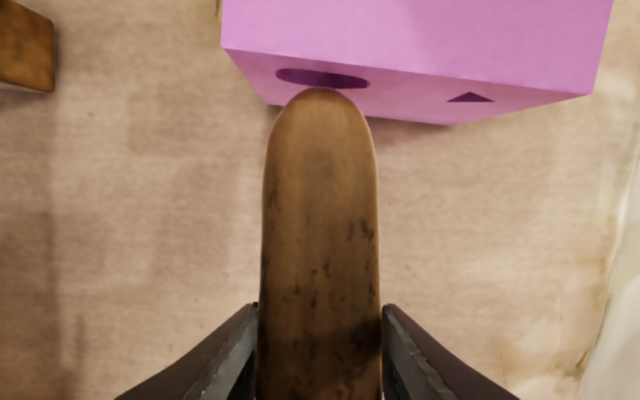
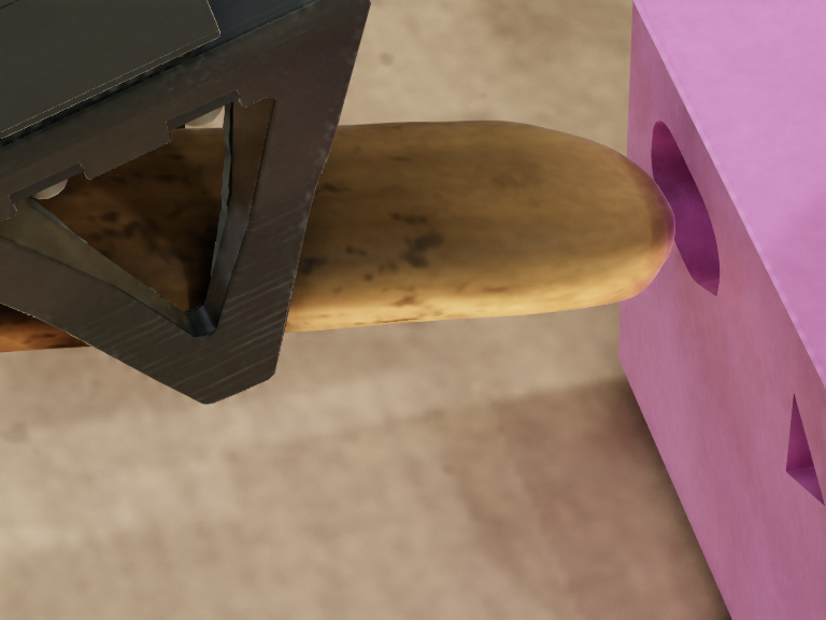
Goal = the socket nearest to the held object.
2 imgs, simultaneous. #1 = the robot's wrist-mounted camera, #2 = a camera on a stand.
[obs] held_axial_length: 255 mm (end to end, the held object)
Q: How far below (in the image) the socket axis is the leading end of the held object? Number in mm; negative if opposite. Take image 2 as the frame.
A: 0
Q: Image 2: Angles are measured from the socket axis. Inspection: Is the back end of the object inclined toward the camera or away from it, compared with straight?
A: The back end is inclined 14.2° toward the camera.
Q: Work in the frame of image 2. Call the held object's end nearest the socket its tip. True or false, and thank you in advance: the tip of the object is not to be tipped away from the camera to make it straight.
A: True
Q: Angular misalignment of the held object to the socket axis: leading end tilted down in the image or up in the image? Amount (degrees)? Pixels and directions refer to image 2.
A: down, 7.0 deg
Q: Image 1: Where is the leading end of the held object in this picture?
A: (321, 89)
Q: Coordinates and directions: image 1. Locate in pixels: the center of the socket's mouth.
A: (322, 80)
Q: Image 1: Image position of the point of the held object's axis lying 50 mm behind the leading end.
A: (319, 235)
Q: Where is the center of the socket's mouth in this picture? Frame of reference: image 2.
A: (684, 212)
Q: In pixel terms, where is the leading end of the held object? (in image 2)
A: (666, 216)
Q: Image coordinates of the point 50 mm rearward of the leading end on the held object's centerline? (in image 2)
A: (366, 233)
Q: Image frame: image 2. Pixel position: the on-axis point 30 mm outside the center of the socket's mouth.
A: (496, 249)
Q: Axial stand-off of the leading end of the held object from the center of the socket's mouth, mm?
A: 3 mm
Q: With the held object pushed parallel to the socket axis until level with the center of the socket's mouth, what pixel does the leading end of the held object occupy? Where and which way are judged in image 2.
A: (684, 212)
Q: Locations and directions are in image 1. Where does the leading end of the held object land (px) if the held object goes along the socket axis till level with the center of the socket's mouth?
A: (322, 80)
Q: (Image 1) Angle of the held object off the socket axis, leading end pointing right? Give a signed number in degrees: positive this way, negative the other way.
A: -5.1
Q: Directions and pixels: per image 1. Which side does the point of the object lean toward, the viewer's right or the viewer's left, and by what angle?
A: The viewer's left, 5.1°
